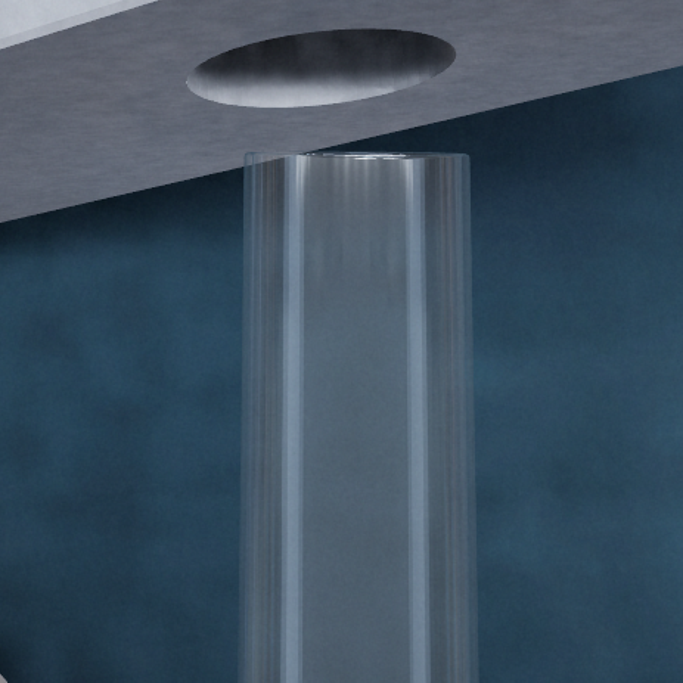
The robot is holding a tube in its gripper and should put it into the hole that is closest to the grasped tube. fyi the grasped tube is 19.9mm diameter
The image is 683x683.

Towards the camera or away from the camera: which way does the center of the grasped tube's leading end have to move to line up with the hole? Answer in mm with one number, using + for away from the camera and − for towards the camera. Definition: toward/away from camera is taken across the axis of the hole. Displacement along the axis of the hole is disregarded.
-3
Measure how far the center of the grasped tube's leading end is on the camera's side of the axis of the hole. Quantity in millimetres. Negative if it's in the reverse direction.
-3
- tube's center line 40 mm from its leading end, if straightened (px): [417, 661]
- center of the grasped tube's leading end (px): [356, 153]
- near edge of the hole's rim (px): [315, 31]
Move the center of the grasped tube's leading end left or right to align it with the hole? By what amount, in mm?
left, 2 mm
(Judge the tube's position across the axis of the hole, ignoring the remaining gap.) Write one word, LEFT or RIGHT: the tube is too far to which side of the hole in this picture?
RIGHT
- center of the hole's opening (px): [321, 71]
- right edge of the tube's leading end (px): [469, 154]
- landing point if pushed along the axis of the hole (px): [347, 77]
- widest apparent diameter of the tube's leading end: 225 px
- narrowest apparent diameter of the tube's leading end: 4 px
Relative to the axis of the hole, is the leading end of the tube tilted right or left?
right
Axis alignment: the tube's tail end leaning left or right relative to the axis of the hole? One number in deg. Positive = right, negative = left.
-7
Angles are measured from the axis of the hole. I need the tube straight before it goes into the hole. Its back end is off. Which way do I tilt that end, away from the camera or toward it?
Toward the camera.
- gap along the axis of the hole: 7 mm
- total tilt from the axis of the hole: 13°
